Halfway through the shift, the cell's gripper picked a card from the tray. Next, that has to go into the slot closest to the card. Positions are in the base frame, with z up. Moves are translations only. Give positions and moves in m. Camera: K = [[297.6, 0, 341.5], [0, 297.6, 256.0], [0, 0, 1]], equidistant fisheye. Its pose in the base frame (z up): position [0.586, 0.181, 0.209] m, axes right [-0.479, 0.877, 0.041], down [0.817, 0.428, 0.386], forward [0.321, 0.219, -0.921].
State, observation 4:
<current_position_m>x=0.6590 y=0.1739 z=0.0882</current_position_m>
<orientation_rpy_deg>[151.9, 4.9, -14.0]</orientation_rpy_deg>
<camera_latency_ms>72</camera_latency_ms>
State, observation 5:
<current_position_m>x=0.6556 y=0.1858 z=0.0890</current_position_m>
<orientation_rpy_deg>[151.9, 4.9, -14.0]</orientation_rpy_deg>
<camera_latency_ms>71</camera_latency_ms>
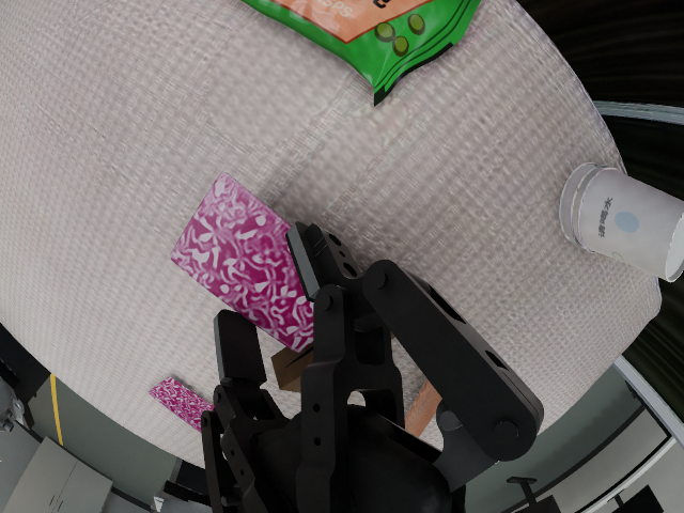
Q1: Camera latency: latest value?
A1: 71 ms
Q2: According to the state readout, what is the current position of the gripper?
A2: x=0.6556 y=0.1858 z=0.0890
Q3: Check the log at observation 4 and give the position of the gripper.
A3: x=0.6590 y=0.1739 z=0.0882
